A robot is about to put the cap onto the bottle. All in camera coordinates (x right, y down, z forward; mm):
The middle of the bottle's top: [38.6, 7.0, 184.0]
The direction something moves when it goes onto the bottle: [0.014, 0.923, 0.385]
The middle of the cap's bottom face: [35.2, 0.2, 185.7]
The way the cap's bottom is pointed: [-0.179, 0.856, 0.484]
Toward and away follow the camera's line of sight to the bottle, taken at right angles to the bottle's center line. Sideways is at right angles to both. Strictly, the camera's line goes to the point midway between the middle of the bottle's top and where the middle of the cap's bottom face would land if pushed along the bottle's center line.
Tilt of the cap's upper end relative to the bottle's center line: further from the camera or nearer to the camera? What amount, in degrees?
4° nearer
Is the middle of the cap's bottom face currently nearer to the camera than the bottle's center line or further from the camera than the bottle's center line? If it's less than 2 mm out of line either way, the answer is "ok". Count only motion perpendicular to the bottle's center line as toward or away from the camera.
further
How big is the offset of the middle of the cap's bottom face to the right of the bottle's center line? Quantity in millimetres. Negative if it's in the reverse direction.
-4.2
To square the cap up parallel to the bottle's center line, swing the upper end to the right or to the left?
left
